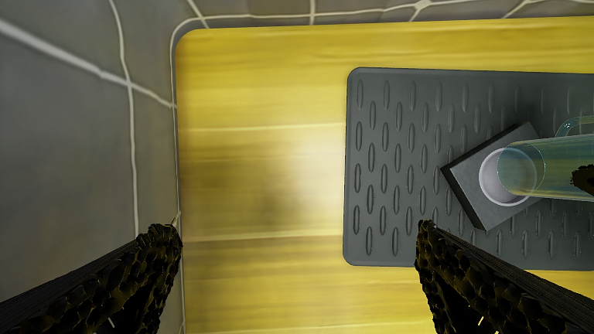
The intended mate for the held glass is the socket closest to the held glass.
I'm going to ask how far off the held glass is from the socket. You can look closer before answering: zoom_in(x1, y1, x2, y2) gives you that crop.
zoom_in(454, 80, 594, 220)
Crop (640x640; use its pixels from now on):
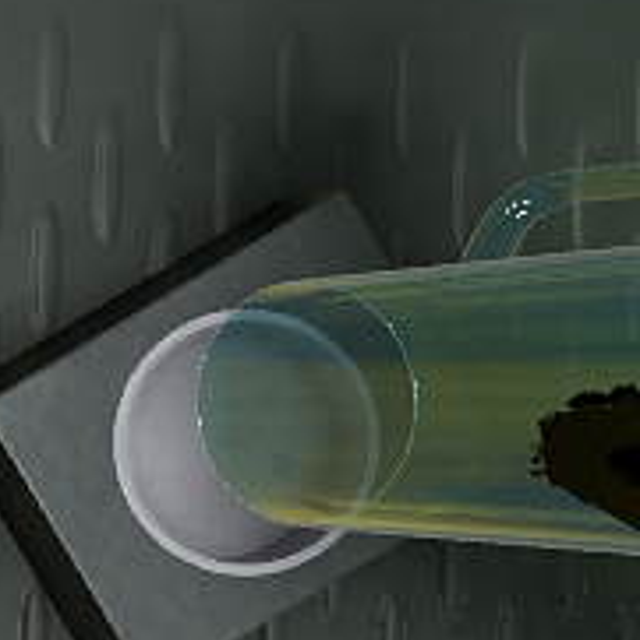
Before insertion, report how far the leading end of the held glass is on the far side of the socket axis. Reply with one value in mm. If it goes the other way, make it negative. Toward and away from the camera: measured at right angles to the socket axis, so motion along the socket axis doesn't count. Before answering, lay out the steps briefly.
Leading end at [306, 403], socket at [246, 442]
Gap along the axis ≈ 7.4 mm
Pushed straight in, it lands at [286, 403]
Its miss has a component of 37.9 px further from the camera
Scale that way ≈ 3.18 px/mm
Offset = 37.9 / 3.18 = 11.9 mm
So: 11.9
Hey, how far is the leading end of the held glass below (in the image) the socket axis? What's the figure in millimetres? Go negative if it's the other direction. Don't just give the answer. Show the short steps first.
Leading end at [306, 403], socket at [246, 442]
Gap along the axis ≈ 7.4 mm
Pushed straight in, it lands at [286, 403]
Its miss has a component of 40.2 px toward the top of the picture
Scale that way ≈ 3.19 px/mm
Offset = 40.2 / 3.19 = 12.6 mm
So: -12.6
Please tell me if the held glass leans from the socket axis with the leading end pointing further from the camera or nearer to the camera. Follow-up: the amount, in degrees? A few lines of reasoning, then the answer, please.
Leading end at [306, 403]
50 mm back along its center line: [490, 401]
If it were straight, that would be at [472, 405]
The difference has a component of 18.4 px further from the camera
At about 3.76 px/mm, that's 18.4 / 3.76 = 4.9 mm
Its rear end leans asin(4.9 / 50) = 6° that way, so its leading end points nearer to the camera
So: Nearer, 6 degrees
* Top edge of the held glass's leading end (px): [308, 280]
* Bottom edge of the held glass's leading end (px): [305, 527]
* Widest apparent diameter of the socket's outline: 245 px
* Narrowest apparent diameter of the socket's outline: 242 px
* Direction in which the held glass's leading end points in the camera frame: [-0.11, 0.01, 0.99]
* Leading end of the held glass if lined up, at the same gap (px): [266, 443]
